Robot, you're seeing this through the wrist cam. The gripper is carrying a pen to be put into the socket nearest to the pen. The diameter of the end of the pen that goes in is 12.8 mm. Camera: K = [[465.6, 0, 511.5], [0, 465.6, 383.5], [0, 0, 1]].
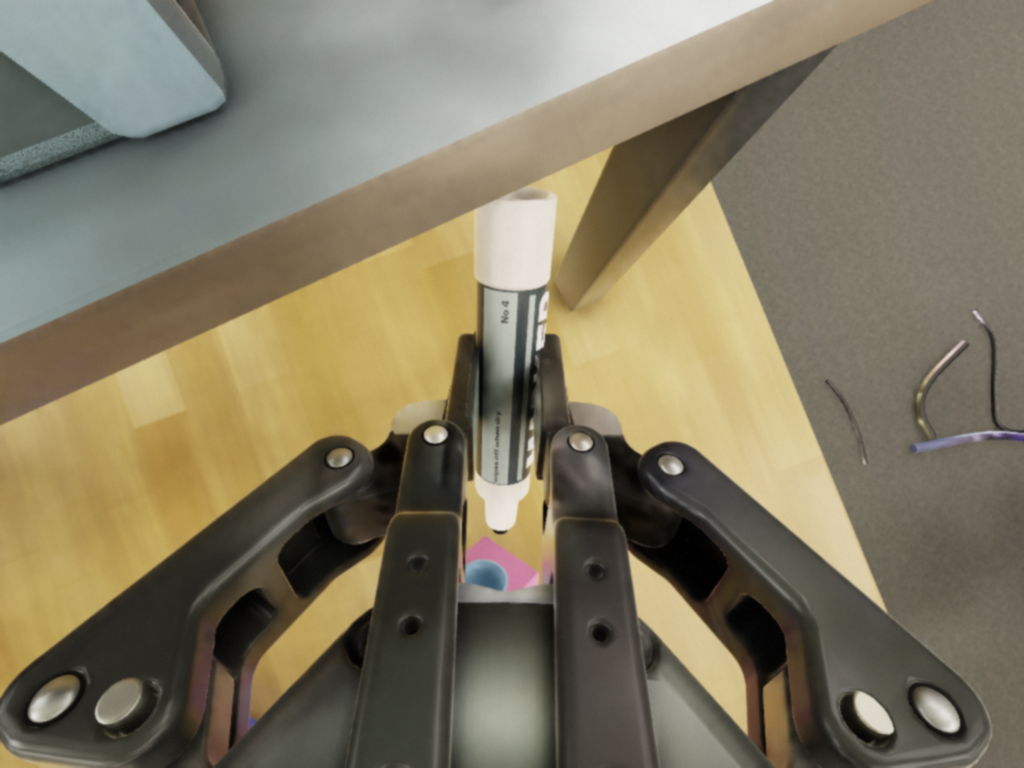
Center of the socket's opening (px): (482, 580)
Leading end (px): (500, 530)
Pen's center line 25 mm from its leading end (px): (502, 479)
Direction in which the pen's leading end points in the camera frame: [-0.05, 0.85, 0.53]
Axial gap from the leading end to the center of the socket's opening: 26 mm
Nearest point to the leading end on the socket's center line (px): (483, 530)
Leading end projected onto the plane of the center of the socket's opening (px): (498, 580)
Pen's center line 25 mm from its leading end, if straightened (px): (502, 476)
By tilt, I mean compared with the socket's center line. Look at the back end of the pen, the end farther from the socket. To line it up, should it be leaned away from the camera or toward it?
Away
